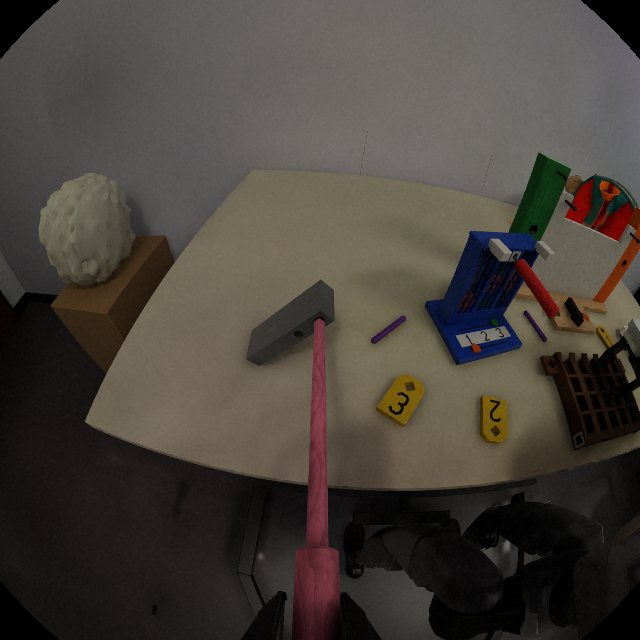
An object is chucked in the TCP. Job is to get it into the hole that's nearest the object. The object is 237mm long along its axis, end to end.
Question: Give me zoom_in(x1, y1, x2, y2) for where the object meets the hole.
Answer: zoom_in(280, 280, 380, 380)
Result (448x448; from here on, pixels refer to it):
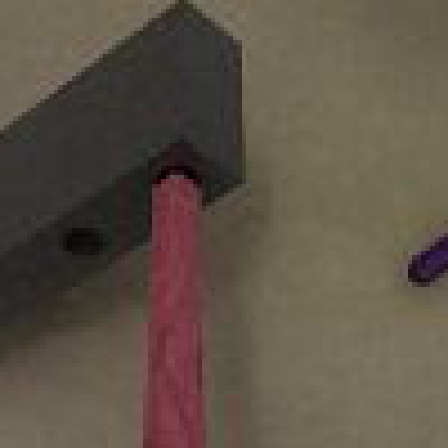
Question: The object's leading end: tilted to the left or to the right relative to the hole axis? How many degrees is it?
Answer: 0 deg
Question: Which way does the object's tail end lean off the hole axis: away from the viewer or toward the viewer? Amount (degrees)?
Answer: Toward, 20 deg
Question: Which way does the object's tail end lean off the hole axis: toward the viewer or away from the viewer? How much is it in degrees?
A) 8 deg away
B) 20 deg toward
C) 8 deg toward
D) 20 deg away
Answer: B
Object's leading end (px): (176, 179)
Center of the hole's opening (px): (179, 182)
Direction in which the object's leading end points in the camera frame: [0.00, -0.48, 0.88]
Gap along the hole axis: 1.1 mm
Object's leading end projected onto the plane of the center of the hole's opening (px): (176, 175)
